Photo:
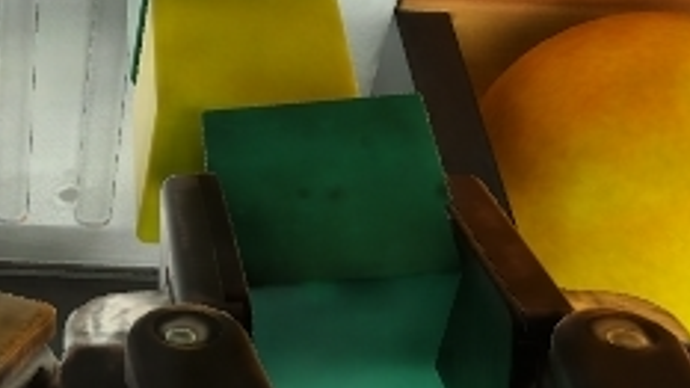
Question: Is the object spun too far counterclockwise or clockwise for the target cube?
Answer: Counterclockwise
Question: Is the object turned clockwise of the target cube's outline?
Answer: No.
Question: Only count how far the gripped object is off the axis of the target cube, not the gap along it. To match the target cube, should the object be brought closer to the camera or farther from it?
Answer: Farther
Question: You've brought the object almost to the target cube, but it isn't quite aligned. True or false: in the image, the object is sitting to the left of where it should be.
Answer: False
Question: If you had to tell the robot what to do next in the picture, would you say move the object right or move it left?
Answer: I'd say move it left.
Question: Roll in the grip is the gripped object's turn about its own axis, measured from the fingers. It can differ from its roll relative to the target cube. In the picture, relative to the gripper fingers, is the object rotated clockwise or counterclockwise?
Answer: It's rotated counterclockwise.
